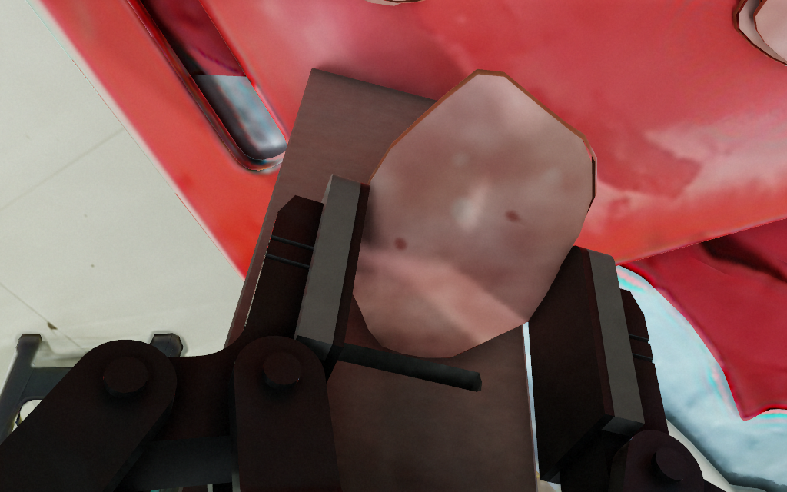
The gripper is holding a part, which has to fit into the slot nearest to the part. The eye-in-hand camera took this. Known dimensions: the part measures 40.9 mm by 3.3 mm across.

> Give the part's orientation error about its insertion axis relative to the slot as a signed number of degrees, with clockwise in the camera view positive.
-3°
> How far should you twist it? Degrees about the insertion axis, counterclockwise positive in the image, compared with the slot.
-3
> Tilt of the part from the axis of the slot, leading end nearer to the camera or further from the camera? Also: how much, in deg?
1° nearer
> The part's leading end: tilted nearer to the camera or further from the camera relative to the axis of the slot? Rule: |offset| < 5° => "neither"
neither
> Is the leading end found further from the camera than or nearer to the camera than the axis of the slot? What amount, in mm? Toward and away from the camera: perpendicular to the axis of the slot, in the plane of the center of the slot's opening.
3.2 mm further
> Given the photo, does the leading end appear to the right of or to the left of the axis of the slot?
Right
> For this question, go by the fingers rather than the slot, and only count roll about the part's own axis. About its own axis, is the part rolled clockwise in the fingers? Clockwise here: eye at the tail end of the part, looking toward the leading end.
No
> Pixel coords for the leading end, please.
(414, 353)
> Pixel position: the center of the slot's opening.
(382, 360)
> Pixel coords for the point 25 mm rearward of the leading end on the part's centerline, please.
(450, 264)
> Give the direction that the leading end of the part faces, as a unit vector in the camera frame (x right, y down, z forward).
[-0.25, 0.75, 0.61]
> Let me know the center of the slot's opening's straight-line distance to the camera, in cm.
16.3 cm
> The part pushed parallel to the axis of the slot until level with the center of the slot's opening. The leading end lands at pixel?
(411, 360)
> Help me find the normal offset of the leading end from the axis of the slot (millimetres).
6.5
